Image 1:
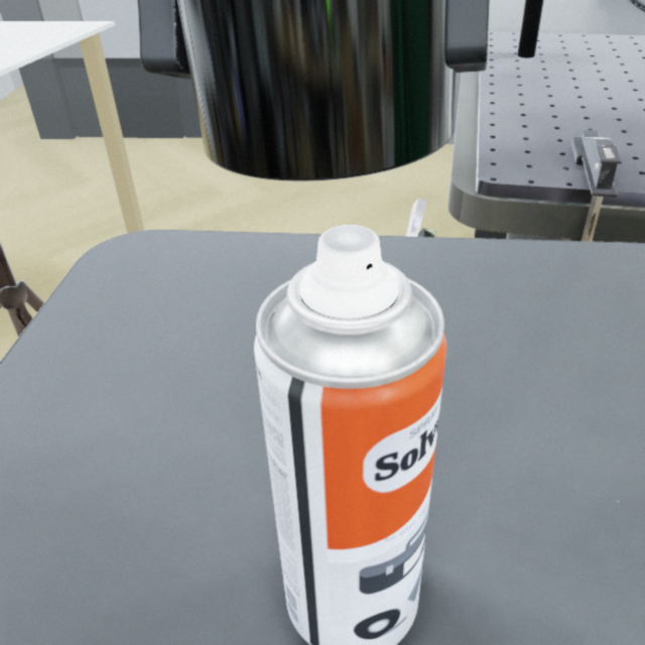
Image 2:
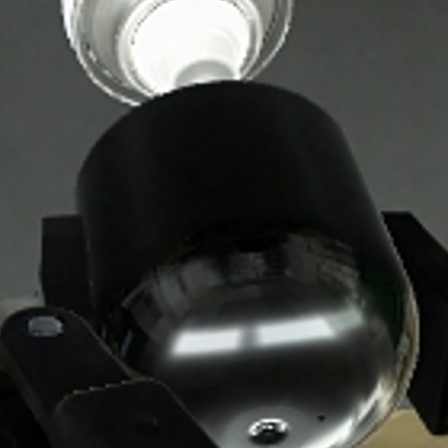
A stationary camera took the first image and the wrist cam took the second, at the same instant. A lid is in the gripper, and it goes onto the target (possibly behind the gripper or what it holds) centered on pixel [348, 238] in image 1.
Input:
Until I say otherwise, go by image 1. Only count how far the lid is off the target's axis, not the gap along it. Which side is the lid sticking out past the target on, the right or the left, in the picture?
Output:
left
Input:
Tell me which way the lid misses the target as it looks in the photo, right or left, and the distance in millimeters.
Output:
Left, 4 millimeters
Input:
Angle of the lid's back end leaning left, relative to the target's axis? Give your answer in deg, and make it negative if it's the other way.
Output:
3
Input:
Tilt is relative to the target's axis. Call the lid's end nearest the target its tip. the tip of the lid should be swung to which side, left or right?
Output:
left
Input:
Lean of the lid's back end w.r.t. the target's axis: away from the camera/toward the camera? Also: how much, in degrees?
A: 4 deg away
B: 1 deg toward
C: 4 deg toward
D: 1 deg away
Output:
A
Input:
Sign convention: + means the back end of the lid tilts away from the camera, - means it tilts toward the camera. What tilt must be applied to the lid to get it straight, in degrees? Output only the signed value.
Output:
-4
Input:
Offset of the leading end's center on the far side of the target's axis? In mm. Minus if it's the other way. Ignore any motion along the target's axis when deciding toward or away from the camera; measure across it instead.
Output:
-4
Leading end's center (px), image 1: (328, 133)
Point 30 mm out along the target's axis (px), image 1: (347, 118)
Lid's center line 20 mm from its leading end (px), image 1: (320, 32)
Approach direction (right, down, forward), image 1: [0.03, 0.79, 0.61]
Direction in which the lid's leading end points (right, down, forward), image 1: [0.08, 0.82, 0.56]
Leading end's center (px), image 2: (213, 197)
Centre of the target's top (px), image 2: (203, 85)
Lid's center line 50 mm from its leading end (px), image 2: (265, 418)
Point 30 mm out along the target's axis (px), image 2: (236, 182)
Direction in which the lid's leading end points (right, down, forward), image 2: [-0.01, -0.63, 0.78]
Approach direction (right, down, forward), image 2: [-0.08, -0.66, 0.74]
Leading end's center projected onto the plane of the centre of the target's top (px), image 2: (185, 106)
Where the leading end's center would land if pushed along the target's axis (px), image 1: (331, 247)
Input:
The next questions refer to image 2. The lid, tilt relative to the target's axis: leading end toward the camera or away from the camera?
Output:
Away
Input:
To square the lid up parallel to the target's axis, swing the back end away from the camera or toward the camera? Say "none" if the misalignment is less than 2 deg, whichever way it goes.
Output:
Away
